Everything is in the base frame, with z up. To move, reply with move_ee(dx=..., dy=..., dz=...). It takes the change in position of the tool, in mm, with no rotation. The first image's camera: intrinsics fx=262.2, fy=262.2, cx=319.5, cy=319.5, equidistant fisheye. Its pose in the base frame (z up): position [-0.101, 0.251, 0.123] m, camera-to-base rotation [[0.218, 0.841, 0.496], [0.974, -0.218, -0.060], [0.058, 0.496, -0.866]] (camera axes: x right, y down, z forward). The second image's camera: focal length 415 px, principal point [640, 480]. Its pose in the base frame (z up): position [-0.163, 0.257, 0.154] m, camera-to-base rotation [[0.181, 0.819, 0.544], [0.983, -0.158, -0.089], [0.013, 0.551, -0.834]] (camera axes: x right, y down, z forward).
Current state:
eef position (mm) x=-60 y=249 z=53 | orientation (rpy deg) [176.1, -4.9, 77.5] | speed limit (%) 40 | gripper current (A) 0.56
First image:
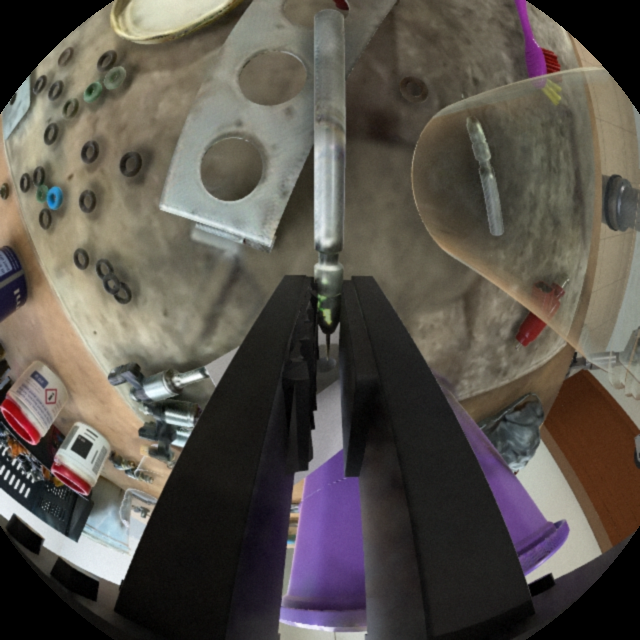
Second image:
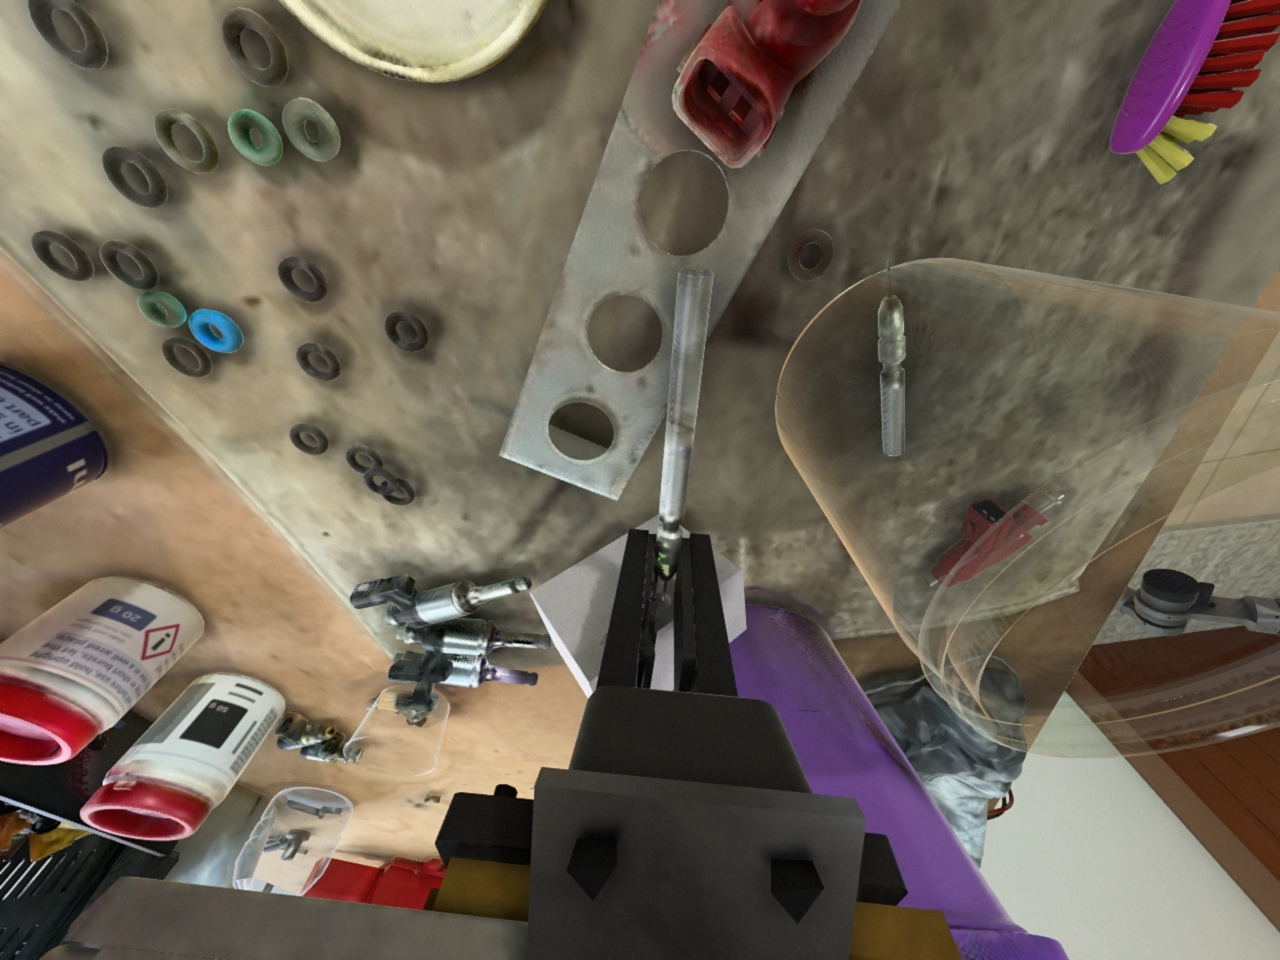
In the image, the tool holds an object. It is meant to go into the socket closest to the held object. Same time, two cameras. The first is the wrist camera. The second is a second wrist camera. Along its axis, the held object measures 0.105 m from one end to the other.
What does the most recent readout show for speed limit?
40%

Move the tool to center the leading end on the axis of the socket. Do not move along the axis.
move_ee(dx=0, dy=-1, dz=-2)
